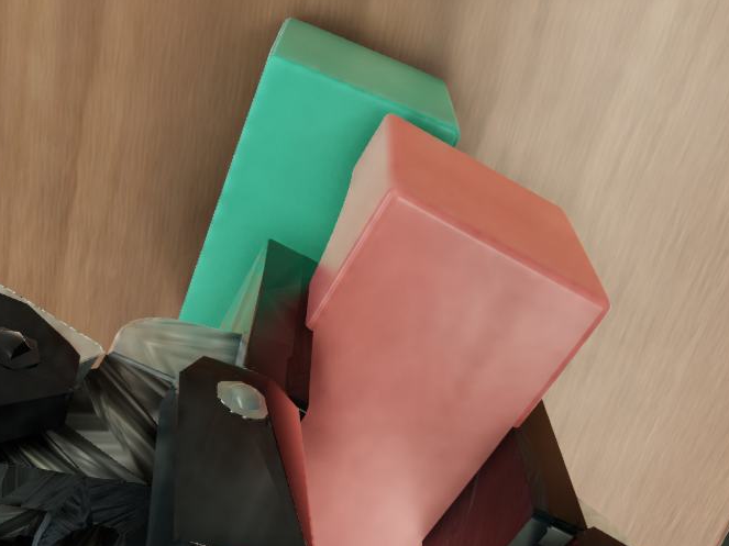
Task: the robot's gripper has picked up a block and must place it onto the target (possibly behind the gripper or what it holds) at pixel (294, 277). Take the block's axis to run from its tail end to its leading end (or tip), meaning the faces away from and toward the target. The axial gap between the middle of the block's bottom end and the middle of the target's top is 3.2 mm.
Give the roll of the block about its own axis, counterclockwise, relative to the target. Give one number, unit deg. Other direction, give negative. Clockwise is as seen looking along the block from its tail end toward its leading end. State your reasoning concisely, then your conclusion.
Across its leading end, its midline runs from (284, 283) to (453, 365)
Matched to the target, that would run from (279, 294) to (459, 356)
So it's rolled about 8° clockwise
Final answer: -8
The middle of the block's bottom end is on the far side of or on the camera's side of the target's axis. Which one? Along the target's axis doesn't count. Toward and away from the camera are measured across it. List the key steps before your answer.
Leading end at (371, 325), target at (294, 277)
Gap along the axis ≈ 3.2 mm
Pushed straight on, it lands at (371, 315)
Its miss has a component of 33.5 px away from the camera
Scale that way ≈ 5.84 px/mm
Offset = 33.5 / 5.84 = 5.7 mm
Final answer: Far side
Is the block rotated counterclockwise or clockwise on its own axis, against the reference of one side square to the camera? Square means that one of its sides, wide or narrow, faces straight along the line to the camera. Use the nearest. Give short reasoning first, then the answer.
Across its leading end, its midline runs from (284, 283) to (453, 365)
Square to the camera, that would run from (274, 326) to (468, 325)
So it's rolled about 30° clockwise
Final answer: Clockwise
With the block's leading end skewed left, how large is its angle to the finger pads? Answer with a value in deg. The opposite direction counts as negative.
0
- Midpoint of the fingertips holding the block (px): (369, 355)
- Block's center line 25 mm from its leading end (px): (372, 425)
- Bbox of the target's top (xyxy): [148, 52, 465, 453]
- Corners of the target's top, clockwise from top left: (265, 52), (465, 132), (317, 453), (148, 402)
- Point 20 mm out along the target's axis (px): (284, 346)
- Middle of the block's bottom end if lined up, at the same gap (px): (293, 287)
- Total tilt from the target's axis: 0°
